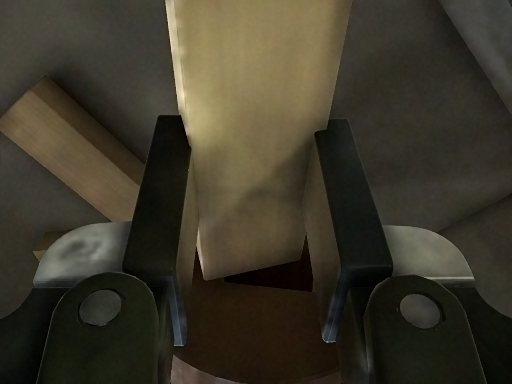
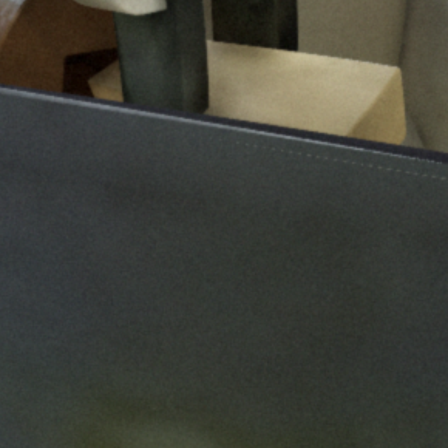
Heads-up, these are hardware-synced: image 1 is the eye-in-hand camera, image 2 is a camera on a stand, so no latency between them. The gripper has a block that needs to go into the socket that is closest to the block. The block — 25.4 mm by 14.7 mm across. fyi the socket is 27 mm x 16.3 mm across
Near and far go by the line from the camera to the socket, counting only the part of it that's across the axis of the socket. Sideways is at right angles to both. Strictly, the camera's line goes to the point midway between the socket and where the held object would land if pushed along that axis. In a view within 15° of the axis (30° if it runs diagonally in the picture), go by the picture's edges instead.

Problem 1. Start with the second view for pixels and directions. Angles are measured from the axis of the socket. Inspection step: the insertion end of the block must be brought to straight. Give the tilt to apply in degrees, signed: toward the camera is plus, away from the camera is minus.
10°

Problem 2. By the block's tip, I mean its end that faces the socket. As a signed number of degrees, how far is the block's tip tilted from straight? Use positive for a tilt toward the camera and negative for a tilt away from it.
-10°

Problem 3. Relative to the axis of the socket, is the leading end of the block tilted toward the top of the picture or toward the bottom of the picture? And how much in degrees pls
down, 10 degrees

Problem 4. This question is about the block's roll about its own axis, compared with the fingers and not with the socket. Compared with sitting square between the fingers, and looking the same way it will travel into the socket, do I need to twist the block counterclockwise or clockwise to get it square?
clockwise

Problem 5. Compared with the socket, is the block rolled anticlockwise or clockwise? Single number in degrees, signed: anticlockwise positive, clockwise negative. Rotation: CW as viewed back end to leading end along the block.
23

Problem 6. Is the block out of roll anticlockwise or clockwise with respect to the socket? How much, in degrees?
anticlockwise, 23 degrees

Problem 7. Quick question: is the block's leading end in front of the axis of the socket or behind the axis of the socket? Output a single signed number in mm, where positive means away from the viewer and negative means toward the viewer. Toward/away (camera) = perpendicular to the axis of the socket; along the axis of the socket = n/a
4

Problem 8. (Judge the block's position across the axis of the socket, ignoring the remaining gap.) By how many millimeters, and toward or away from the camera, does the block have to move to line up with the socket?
4 mm toward the camera.

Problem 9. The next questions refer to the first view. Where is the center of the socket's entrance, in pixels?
(266, 263)

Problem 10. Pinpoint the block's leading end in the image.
(246, 247)

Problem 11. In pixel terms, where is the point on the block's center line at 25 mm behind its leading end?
(248, 185)

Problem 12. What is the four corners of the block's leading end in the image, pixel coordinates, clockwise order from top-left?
(193, 234), (284, 216), (301, 260), (204, 282)

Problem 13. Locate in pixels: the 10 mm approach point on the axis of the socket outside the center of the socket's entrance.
(267, 236)

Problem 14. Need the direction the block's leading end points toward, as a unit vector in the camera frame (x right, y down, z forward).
[-0.03, 0.64, 0.77]

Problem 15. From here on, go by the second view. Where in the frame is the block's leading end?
(130, 79)

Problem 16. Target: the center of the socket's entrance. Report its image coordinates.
(103, 76)

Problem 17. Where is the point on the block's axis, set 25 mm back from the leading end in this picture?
(188, 93)

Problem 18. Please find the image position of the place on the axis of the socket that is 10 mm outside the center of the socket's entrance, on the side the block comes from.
(124, 89)

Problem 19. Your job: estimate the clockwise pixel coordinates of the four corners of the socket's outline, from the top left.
(64, 55), (142, 43), (137, 95), (61, 111)

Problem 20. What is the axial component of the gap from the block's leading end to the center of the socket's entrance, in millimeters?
6 mm

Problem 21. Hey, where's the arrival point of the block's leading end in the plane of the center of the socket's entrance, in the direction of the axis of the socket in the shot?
(118, 71)

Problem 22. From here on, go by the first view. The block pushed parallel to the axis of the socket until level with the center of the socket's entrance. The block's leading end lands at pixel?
(246, 263)
